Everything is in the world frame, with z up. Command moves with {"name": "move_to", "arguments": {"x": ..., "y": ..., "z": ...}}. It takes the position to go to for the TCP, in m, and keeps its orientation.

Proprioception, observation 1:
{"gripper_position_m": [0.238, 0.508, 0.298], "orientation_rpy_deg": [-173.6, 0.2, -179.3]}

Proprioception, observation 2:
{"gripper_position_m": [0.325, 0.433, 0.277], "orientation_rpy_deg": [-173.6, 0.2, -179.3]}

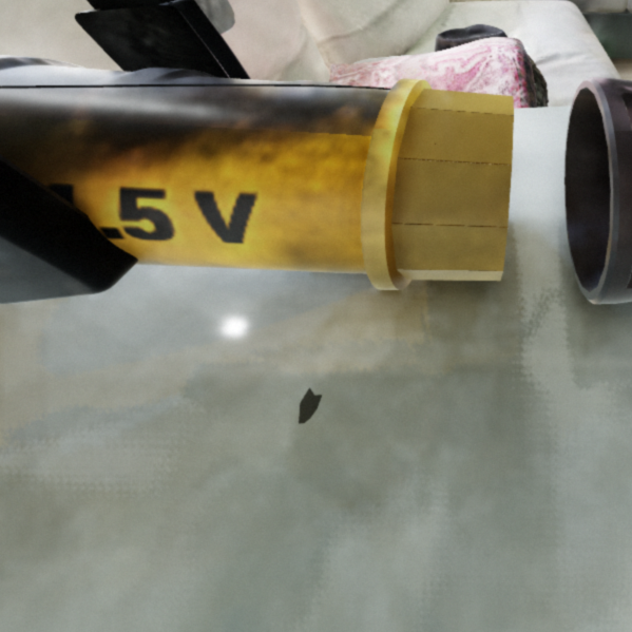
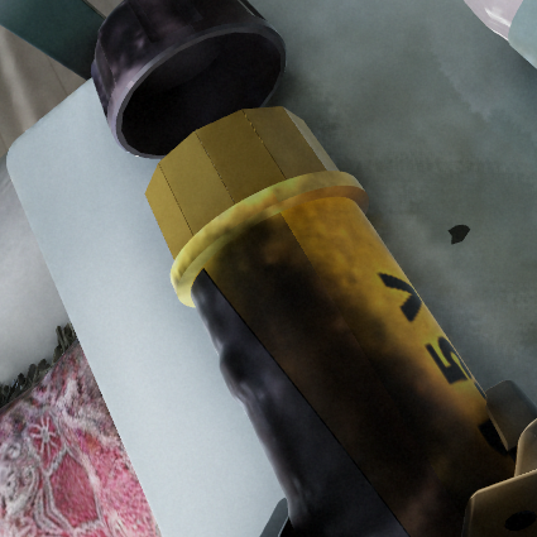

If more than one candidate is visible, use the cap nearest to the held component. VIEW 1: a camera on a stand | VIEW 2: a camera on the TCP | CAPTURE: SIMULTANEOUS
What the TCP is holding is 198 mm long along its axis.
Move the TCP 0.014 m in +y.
{"name": "move_to", "arguments": {"x": 0.325, "y": 0.447, "z": 0.277}}
